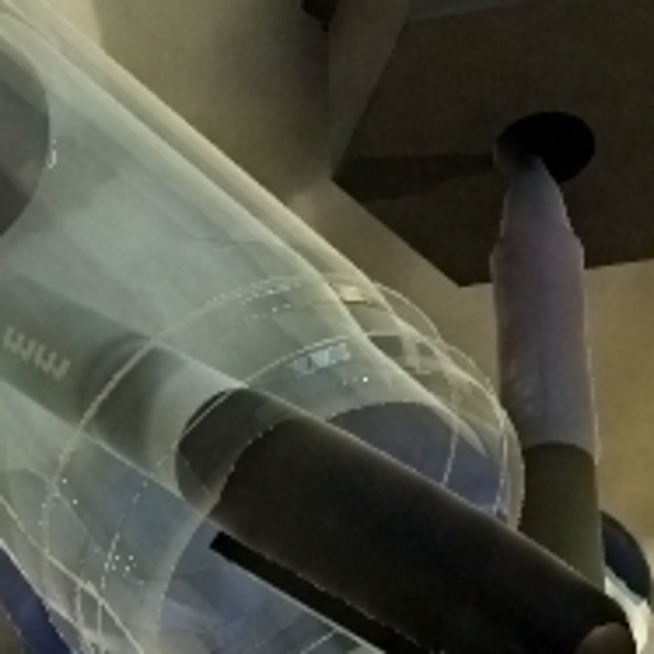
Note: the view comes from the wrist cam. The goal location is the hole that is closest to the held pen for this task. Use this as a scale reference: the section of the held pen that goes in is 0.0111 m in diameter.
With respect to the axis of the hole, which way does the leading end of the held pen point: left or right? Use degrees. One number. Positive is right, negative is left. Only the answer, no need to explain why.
1
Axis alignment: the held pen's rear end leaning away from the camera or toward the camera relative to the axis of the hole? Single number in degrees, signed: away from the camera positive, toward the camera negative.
-3
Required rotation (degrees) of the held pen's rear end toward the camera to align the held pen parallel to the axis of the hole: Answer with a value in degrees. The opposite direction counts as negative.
-3
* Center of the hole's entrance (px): (543, 150)
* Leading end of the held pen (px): (530, 162)
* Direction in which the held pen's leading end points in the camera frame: [0.02, -0.89, 0.46]
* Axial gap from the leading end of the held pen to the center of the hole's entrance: 1.8 mm
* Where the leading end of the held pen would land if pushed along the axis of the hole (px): (529, 151)
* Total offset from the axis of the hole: 1.8 mm
